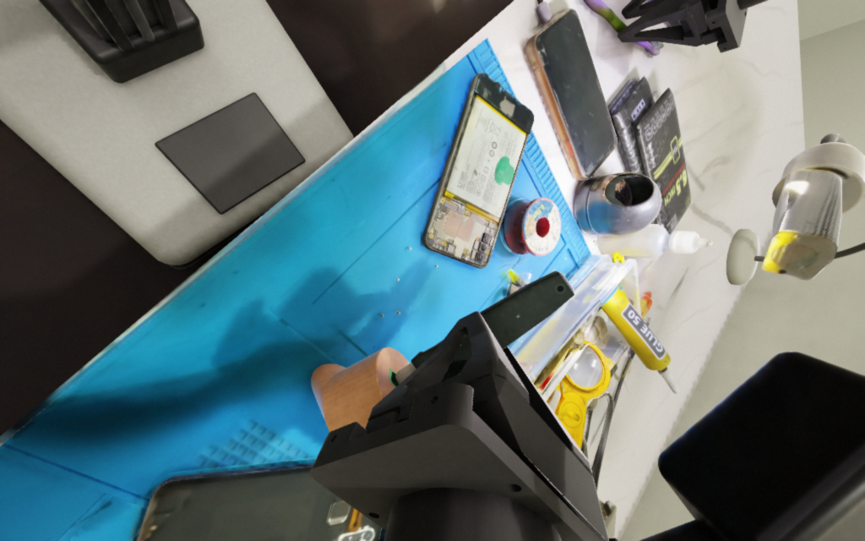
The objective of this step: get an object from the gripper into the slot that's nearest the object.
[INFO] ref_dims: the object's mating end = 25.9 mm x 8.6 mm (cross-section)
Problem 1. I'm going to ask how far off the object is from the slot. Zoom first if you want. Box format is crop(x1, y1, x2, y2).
crop(310, 270, 520, 480)
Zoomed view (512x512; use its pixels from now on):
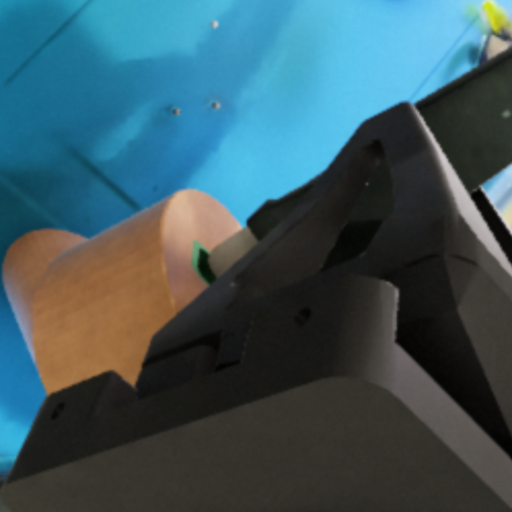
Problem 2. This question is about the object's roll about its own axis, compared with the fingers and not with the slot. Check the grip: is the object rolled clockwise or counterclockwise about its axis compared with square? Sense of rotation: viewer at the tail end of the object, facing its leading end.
Clockwise
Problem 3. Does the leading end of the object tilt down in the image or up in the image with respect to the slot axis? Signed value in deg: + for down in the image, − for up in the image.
6
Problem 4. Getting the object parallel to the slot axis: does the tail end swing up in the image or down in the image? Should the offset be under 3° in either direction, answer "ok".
Down
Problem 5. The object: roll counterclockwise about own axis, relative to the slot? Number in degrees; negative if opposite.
-22
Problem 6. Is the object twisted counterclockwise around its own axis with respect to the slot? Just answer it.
No
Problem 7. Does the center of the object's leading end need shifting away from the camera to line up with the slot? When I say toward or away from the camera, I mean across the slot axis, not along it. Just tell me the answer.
Yes
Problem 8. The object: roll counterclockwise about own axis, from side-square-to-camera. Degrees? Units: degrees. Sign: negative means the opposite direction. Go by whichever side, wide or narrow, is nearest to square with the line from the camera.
17
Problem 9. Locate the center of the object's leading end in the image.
(225, 288)
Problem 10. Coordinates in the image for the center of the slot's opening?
(227, 287)
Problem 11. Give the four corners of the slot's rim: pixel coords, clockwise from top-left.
(199, 244), (254, 301), (254, 329), (197, 271)
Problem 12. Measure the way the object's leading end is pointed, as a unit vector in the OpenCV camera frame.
[-0.80, 0.57, 0.19]
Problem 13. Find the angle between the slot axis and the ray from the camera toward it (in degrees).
64
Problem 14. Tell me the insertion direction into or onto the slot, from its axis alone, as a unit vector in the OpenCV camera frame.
[-0.85, 0.49, 0.21]
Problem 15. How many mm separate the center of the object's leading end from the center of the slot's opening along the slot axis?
3.1 mm
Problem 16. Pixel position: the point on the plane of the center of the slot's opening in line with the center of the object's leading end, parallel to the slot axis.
(215, 293)
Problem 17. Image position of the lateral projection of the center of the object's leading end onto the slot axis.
(236, 282)
